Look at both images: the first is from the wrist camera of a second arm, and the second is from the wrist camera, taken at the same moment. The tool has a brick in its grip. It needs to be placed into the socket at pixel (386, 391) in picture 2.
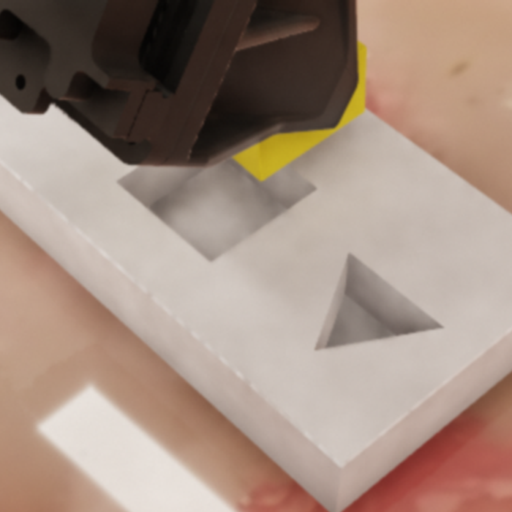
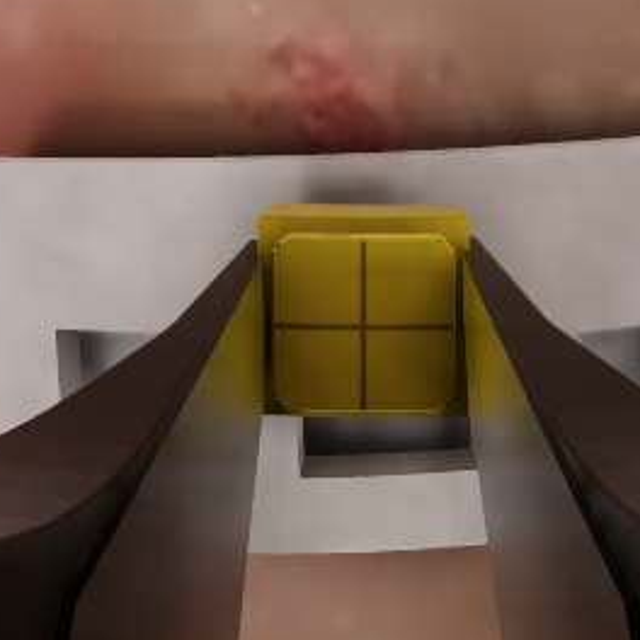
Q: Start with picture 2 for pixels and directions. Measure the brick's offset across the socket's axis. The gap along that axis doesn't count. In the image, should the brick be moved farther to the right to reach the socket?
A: Yes

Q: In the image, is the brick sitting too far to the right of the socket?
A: No

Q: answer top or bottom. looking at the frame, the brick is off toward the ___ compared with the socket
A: top

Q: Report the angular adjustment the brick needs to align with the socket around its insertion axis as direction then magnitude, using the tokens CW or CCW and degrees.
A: CCW 3

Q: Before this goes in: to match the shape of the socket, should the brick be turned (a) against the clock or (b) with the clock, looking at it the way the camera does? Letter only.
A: a

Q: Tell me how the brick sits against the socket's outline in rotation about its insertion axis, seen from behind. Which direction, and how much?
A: Clockwise, 3 degrees

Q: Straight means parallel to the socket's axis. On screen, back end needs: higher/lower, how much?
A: Higher, 4°

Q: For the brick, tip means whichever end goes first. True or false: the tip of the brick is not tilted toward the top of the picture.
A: False
